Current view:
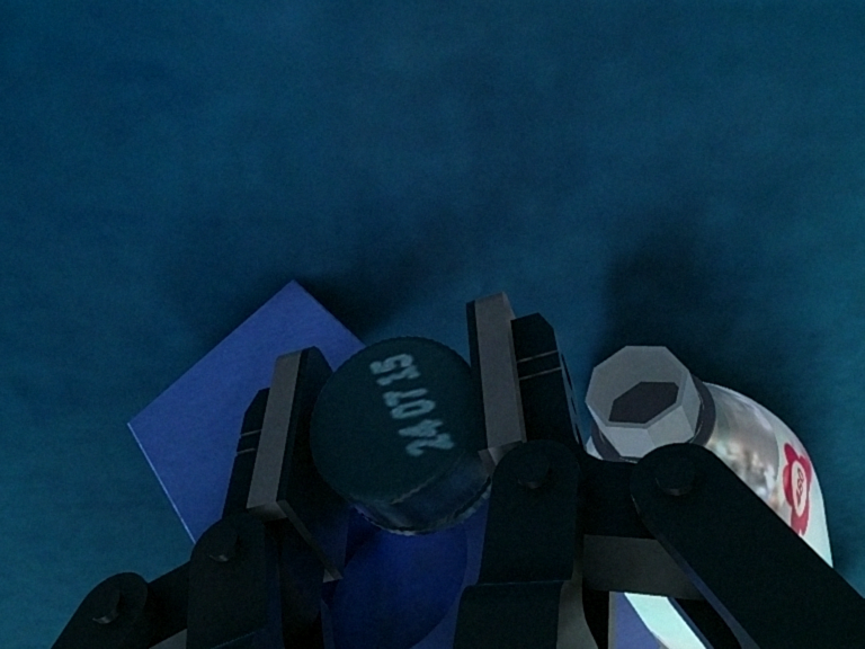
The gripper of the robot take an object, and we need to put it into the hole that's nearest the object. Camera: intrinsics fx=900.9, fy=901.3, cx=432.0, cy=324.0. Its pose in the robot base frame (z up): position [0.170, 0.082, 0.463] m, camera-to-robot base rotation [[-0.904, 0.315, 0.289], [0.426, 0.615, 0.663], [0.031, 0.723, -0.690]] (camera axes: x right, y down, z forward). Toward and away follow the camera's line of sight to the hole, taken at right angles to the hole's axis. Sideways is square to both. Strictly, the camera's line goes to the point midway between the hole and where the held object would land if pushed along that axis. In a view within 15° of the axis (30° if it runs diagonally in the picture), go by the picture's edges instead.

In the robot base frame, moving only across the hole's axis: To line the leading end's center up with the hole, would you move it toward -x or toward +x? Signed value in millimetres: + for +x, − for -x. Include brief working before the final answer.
Move to the right ≈ -20.1 mm, along [-0.82, 0.00, -0.58]
Move away from the viewer ≈ -2.1 mm, along [0.58, 0.00, -0.82]
x: -20.1 × -0.82 + -2.1 × 0.58 = 15.3 mm
Answer: +15.3
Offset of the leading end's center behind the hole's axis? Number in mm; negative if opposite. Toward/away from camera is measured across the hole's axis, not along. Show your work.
Leading end at [424, 450], hole at [382, 570]
Gap along the axis ≈ 13.1 mm
Pushed straight in, it lands at [454, 486]
Its miss has a component of 9.0 px away from the viewer
Scale that way ≈ 4.21 px/mm
Offset = 9.0 / 4.21 = 2.1 mm
Answer: +2.1
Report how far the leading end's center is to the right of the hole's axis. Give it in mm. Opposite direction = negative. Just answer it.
+20.1
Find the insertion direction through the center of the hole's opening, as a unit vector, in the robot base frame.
[0.00, 1.00, 0.00]
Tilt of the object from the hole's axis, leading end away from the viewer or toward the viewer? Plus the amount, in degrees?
Away, 15°
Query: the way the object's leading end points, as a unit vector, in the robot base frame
[0.11, 0.97, -0.23]
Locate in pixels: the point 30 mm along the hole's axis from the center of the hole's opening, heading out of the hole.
[296, 489]
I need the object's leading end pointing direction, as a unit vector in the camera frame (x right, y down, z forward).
[0.30, 0.47, 0.83]
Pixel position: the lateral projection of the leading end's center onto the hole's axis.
[348, 537]
